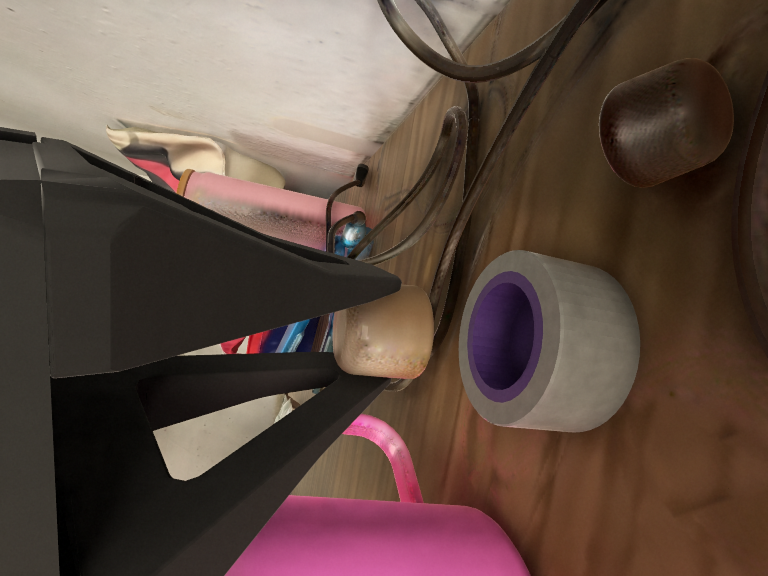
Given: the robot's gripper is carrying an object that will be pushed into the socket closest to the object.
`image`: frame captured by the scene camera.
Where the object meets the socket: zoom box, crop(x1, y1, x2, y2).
crop(290, 100, 650, 460)
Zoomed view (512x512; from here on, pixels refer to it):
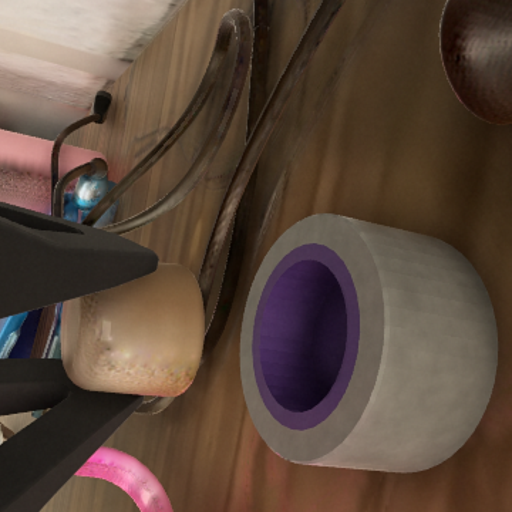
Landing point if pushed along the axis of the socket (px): x=286, y=345
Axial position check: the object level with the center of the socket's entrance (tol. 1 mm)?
No
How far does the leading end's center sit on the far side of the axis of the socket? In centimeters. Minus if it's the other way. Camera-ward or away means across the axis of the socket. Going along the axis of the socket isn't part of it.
0.40
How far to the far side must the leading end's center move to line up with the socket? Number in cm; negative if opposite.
-0.40
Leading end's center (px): x=180, y=329
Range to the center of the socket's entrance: 12.4 cm
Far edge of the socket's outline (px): x=260, y=329
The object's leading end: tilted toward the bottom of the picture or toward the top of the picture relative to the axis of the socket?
Up
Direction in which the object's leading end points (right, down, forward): [0.95, 0.10, 0.30]
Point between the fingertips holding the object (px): x=130, y=318
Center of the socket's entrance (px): x=298, y=334
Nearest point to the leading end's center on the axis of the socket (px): x=189, y=317
